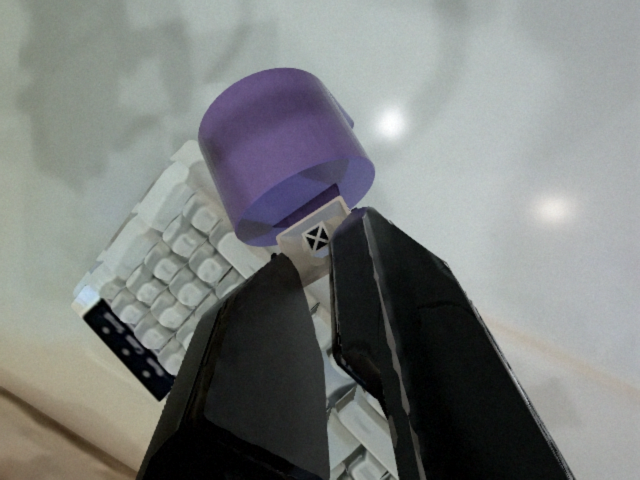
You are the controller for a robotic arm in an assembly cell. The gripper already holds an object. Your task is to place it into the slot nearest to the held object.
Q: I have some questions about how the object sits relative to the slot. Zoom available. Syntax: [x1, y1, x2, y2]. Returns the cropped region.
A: [240, 140, 390, 290]
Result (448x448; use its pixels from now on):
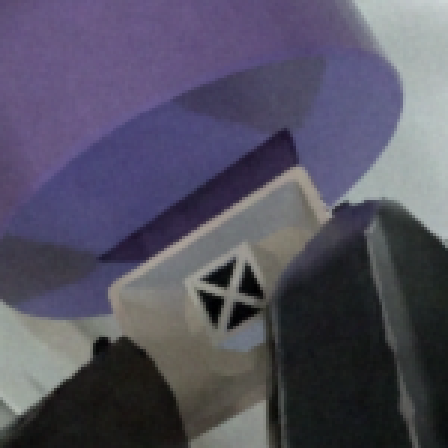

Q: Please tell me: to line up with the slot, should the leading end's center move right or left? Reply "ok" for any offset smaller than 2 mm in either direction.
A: ok

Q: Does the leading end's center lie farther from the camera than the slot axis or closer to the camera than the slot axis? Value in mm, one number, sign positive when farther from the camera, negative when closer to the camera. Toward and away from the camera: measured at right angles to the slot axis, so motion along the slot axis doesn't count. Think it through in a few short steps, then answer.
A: Leading end at (218, 236), slot at (206, 205)
Gap along the axis ≈ 4.8 mm
Pushed straight in, it lands at (197, 197)
Its miss has a component of 11.1 px closer to the camera
Scale that way ≈ 3.82 px/mm
Offset = 11.1 / 3.82 = 2.9 mm
=> -2.9

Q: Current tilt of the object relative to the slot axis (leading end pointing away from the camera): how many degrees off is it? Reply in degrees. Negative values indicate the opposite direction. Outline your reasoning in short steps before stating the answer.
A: Leading end at (218, 236)
10 mm back along its center line: (258, 323)
If it were straight, that would be at (262, 322)
The difference has a component of 0.8 px closer to the camera
At about 2.63 px/mm, that's 0.8 / 2.63 = 0.3 mm
Its tail end leans asin(0.3 / 10) = 2° that way, so its leading end points farther from the camera
=> 2
